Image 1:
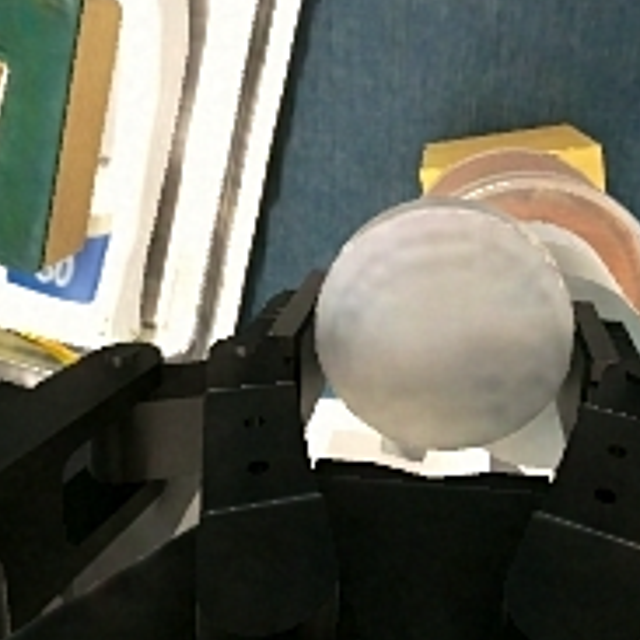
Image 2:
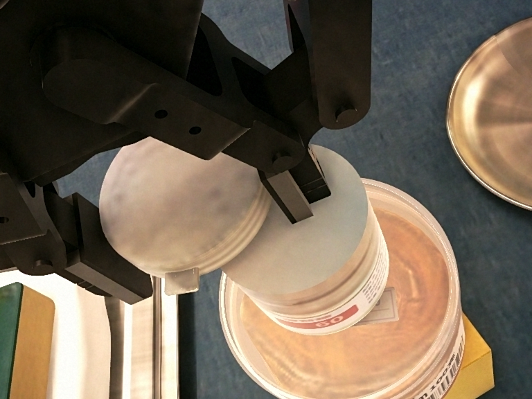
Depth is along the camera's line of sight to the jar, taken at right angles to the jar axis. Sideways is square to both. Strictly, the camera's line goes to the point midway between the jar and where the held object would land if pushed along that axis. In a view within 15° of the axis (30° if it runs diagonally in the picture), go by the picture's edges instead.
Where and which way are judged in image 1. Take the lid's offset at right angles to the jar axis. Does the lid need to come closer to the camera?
No.
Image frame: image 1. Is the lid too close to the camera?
Yes.
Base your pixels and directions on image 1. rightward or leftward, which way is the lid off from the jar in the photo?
leftward
